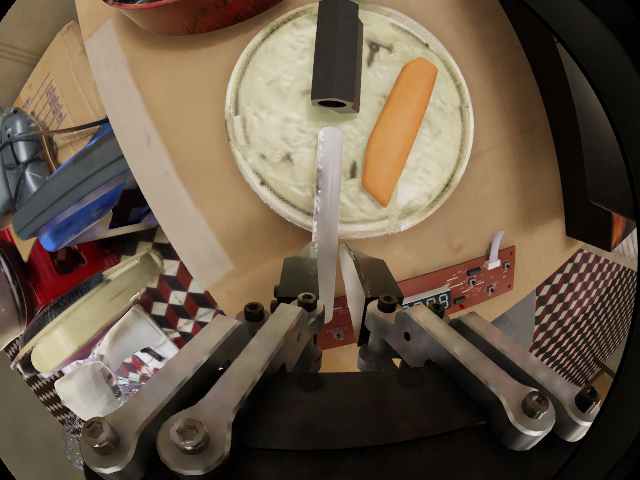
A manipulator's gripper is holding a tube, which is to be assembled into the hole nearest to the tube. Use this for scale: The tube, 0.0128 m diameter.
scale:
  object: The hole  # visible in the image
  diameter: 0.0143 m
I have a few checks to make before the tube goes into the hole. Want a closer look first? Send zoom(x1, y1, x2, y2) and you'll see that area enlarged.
zoom(280, 90, 420, 230)
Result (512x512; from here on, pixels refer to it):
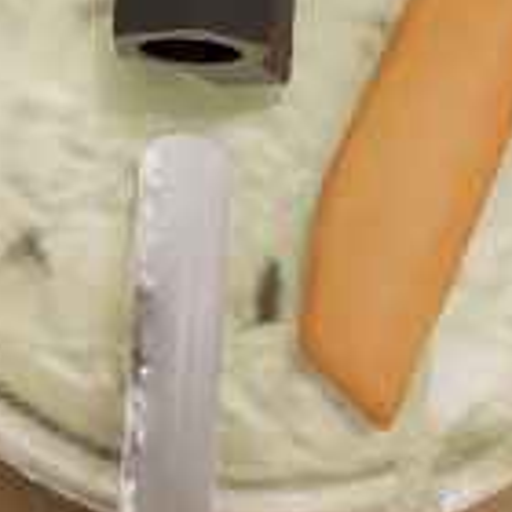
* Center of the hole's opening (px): [189, 51]
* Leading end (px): [187, 146]
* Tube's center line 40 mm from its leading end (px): [172, 423]
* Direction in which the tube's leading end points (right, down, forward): [0.06, -1.00, -0.06]
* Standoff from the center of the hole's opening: 12.7 mm
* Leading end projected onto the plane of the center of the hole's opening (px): [193, 61]
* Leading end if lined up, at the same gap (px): [183, 139]
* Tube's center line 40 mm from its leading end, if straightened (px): [168, 421]

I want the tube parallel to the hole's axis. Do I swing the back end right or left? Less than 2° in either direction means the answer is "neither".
neither

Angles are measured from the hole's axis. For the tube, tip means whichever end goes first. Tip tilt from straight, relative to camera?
11° away from the camera.

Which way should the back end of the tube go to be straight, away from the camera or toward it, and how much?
Away from the camera, 11 degrees.

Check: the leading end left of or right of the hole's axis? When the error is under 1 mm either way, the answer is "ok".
ok
